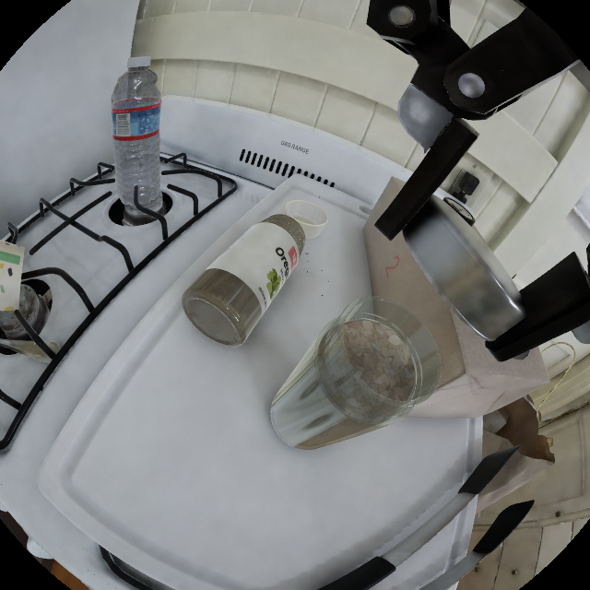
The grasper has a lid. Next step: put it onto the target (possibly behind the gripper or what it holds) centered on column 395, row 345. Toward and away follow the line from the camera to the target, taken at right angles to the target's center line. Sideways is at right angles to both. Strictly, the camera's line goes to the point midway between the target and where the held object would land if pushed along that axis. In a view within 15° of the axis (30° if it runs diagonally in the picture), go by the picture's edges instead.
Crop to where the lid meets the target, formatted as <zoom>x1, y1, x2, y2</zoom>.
<zoom>290, 190, 580, 480</zoom>
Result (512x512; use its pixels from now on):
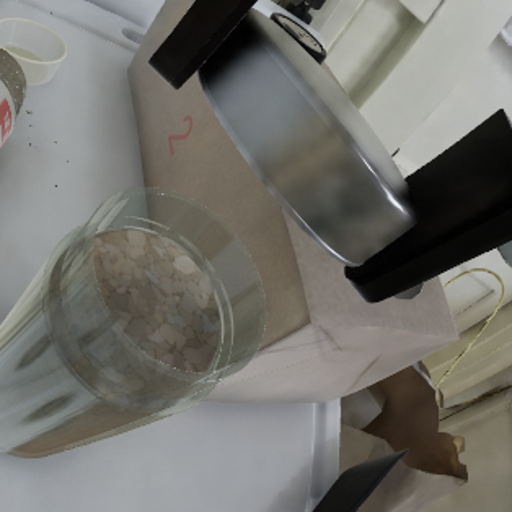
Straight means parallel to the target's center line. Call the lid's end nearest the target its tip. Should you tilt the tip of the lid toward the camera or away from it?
away
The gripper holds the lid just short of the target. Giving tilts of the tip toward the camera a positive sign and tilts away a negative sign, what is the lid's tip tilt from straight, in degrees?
+10°
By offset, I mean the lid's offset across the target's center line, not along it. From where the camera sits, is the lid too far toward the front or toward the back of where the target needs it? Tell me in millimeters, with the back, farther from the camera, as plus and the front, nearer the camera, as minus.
+16 mm
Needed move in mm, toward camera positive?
16 mm
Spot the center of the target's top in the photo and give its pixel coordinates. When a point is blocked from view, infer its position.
[185, 274]
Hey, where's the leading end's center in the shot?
[289, 153]
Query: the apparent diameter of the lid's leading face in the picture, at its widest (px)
262 px
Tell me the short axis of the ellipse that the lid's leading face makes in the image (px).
65 px
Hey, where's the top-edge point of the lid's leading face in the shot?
[205, 57]
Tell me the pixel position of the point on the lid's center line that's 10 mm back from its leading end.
[331, 115]
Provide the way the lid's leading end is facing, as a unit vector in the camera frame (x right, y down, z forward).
[-0.46, 0.59, 0.67]
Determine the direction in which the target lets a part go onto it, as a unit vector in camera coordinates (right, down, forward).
[-0.27, 0.62, 0.74]
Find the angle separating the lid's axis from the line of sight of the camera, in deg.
76°
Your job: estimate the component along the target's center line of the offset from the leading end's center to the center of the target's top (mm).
22 mm
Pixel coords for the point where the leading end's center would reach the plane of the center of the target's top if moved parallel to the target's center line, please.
[218, 227]
